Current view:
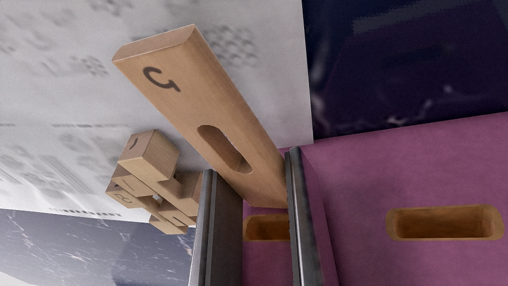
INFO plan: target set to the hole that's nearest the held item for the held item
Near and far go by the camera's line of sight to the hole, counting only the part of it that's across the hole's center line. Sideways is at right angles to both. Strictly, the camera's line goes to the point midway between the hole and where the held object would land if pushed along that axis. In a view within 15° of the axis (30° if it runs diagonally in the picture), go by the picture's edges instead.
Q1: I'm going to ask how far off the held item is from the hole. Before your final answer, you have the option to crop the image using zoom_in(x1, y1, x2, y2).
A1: zoom_in(120, 16, 390, 286)
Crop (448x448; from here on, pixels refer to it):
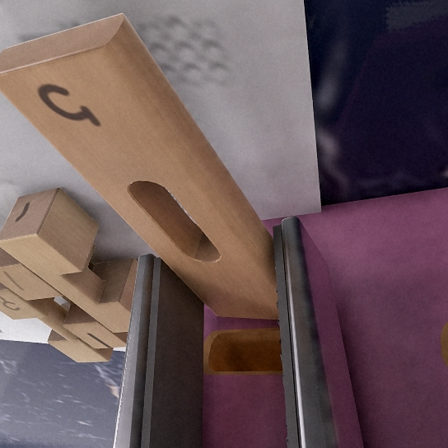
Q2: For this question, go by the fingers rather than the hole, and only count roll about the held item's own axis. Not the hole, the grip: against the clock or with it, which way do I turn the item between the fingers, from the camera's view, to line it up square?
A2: against
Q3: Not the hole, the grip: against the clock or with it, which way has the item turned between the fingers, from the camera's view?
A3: with
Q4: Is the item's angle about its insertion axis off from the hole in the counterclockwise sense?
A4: No.
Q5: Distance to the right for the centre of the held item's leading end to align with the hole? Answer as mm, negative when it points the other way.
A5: -8.0
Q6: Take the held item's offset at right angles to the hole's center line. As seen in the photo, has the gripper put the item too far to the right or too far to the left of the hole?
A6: It has put it too far to the right.
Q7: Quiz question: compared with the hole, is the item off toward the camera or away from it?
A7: Away from it
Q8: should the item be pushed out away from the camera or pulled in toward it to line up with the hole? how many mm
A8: pulled in toward the camera, 9.9 mm
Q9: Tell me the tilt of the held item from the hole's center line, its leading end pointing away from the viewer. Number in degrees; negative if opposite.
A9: 1
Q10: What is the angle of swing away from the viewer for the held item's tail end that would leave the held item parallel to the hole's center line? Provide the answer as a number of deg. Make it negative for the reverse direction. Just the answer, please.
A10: 1
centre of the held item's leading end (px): [261, 304]
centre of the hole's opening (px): [261, 350]
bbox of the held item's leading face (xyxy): [211, 288, 313, 322]
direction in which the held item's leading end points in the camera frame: [0.43, 0.59, 0.69]
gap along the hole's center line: 2.1 mm
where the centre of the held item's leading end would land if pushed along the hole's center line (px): [264, 308]
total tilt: 1°
